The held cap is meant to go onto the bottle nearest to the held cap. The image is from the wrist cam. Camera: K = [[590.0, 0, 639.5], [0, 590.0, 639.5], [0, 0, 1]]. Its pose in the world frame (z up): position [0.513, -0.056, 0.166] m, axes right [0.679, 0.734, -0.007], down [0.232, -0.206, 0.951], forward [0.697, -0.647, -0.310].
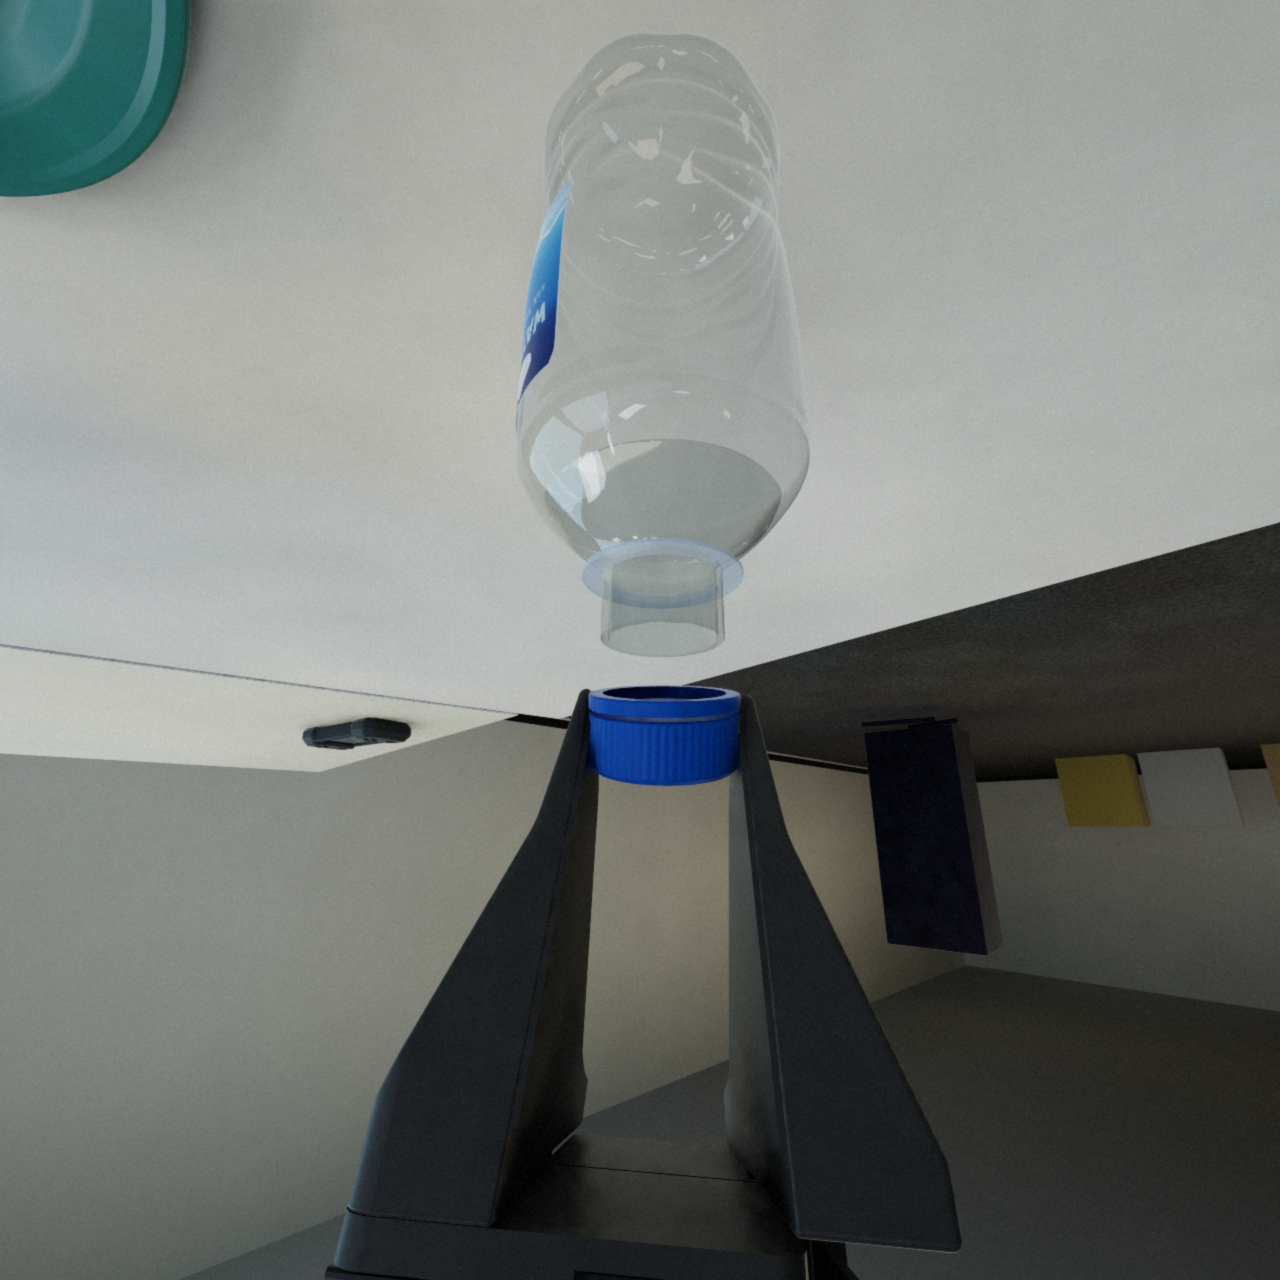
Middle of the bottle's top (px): (662, 639)
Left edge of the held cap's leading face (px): (589, 692)
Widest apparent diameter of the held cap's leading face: 152 px
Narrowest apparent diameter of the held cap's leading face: 17 px
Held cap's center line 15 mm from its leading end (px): (664, 766)
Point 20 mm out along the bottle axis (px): (662, 744)
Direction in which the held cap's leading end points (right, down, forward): [0.00, -1.00, -0.02]
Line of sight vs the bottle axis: 72°
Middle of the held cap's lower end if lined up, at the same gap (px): (662, 683)
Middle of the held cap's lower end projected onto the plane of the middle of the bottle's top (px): (663, 651)
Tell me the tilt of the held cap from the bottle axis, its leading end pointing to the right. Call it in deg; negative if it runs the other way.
0
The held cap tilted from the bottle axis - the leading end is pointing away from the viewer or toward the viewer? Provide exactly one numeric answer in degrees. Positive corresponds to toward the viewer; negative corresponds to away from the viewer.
19
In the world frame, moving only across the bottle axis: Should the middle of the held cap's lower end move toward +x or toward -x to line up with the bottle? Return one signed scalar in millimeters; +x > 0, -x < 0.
-6.1
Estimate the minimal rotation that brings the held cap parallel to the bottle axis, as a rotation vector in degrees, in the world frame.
[-13, -14, 0]
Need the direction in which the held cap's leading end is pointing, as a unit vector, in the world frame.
[-0.25, 0.22, -0.94]
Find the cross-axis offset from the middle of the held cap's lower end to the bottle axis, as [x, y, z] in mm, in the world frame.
[-6.1, 4.8, 0.0]
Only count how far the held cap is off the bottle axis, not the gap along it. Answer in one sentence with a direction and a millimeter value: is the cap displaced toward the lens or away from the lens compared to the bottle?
It is displaced 7.8 mm away from the lens.
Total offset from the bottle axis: 7.8 mm
